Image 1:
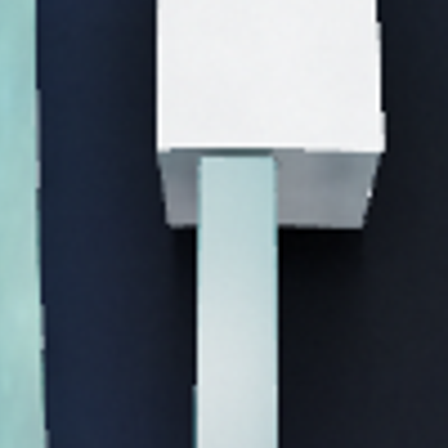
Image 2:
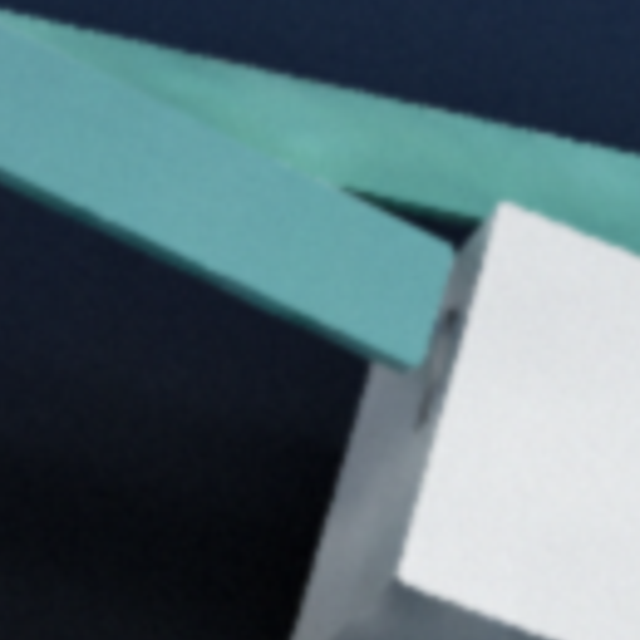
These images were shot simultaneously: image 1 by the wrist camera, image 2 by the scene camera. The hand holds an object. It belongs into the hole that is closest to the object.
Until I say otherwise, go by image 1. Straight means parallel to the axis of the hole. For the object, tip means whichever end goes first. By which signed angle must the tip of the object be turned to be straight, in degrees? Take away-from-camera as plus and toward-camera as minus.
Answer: -7°

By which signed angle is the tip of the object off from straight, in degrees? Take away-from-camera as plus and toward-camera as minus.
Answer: +7°

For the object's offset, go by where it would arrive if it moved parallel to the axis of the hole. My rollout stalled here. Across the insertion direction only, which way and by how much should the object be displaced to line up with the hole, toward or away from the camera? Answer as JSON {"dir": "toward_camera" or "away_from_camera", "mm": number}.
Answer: {"dir": "away_from_camera", "mm": 4.8}
